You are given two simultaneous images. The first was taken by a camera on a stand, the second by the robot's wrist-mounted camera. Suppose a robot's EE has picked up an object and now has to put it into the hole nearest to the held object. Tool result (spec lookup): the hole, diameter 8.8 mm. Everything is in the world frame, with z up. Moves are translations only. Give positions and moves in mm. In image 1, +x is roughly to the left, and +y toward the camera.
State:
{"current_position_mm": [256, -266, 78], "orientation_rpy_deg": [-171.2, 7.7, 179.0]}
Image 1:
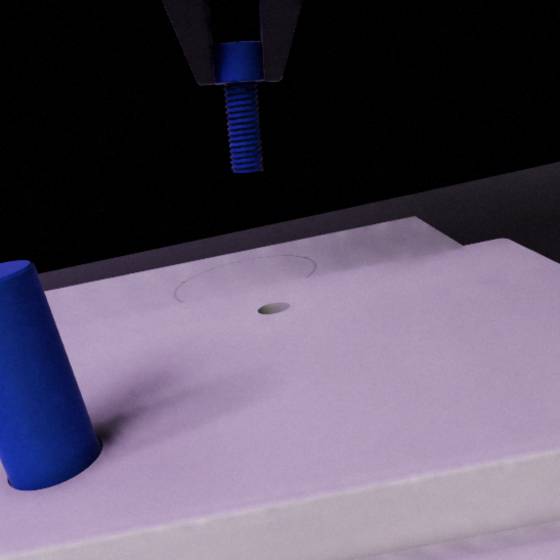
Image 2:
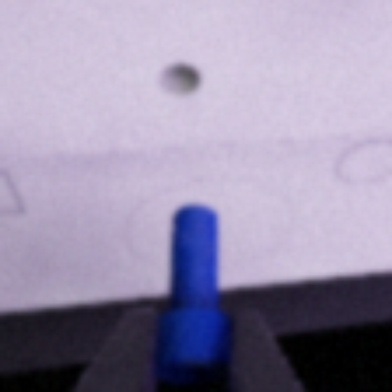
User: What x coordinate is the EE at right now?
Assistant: 256
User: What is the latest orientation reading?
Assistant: [-171.2, 7.7, 179.0]
